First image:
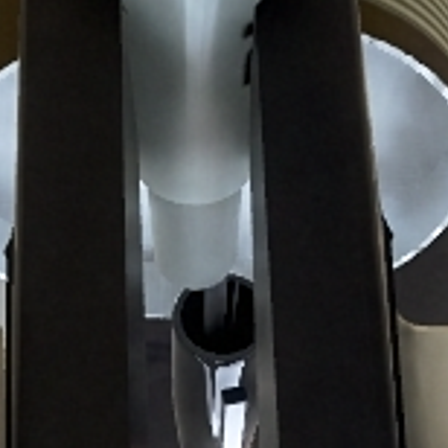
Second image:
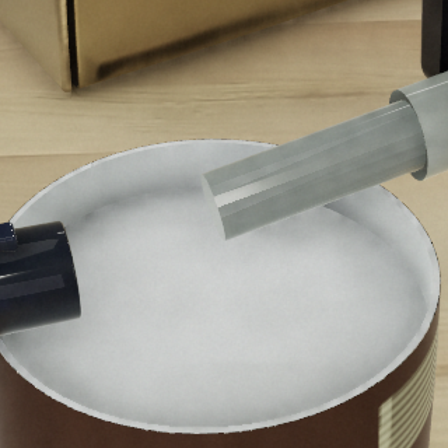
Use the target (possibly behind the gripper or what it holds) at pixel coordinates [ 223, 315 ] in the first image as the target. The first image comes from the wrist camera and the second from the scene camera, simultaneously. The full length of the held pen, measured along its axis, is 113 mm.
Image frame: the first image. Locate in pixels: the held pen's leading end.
[195, 250]
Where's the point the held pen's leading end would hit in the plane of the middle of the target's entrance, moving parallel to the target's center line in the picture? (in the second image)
[63, 237]
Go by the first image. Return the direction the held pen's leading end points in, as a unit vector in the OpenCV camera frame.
[-0.01, 0.39, 0.92]
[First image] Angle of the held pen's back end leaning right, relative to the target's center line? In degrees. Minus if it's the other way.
0
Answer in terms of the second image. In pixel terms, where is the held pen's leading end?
[212, 208]
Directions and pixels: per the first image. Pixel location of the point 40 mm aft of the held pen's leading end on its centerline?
[194, 66]
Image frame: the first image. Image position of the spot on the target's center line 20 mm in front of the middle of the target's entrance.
[228, 228]
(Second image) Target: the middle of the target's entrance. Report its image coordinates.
[71, 269]
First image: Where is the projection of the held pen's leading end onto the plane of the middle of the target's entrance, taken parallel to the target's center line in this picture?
[193, 334]
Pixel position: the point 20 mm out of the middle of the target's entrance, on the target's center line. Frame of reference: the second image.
[224, 239]
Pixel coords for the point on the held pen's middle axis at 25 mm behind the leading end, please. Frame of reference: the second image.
[395, 140]
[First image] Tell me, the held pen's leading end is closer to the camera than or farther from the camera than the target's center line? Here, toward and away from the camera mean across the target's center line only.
Closer
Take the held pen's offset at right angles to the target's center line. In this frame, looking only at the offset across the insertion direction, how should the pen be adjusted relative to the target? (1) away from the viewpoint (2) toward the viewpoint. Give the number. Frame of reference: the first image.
1
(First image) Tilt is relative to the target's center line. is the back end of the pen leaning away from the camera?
no
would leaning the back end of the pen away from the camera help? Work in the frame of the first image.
yes
